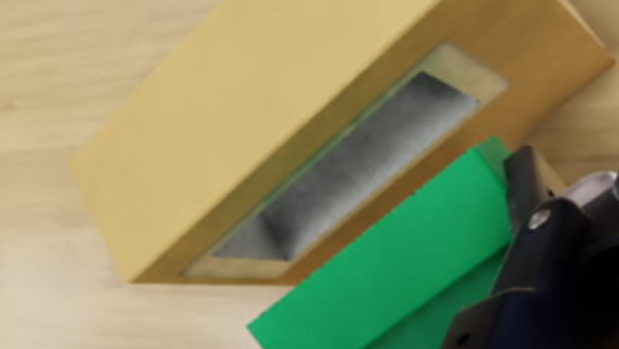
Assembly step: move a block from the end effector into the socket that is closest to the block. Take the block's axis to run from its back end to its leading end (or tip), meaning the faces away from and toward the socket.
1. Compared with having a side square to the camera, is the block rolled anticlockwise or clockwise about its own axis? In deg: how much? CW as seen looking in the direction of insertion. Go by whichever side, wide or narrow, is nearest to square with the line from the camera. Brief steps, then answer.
Across its leading end, its midline runs from (271, 308) to (485, 139)
Square to the camera, that would run from (259, 316) to (486, 140)
So it's rolled about 19° anticlockwise
=> anticlockwise, 19 degrees
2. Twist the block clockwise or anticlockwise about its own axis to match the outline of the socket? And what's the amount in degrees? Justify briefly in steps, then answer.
Across its leading end, its midline runs from (271, 308) to (485, 139)
Matched to the socket, that would run from (273, 307) to (484, 139)
So it's rolled about 1° clockwise
=> anticlockwise, 1 degree
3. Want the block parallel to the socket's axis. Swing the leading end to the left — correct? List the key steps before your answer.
Leading end at (372, 229)
20 mm back along its center line: (427, 301)
If it were straight, that would be at (418, 304)
The difference has a component of 10.2 px to the right
At about 4.63 px/mm, that's 10.2 / 4.63 = 2.2 mm
Its back end leans asin(2.2 / 20) = 6° that way, so its leading end points to the left
=> no
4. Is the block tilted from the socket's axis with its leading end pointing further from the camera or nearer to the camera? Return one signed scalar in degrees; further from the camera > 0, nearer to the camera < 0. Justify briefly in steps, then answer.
If it were straight, the block would be seen about 71° from end-on
It's seen about 88° from end-on
Its back end leans 88 - 71 = 17° further from the camera, so its leading end points nearer to the camera
=> -17
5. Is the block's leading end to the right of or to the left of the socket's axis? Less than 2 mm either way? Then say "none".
none
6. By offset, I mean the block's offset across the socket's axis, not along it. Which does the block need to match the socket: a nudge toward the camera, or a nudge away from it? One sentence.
It needs a nudge away from the camera.
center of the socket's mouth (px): (346, 178)
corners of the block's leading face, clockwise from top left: (243, 327), (472, 146), (495, 133), (296, 291)
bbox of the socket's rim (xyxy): [209, 70, 480, 261]
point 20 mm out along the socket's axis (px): (389, 249)
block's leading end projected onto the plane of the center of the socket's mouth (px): (340, 177)
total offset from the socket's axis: 2.7 mm
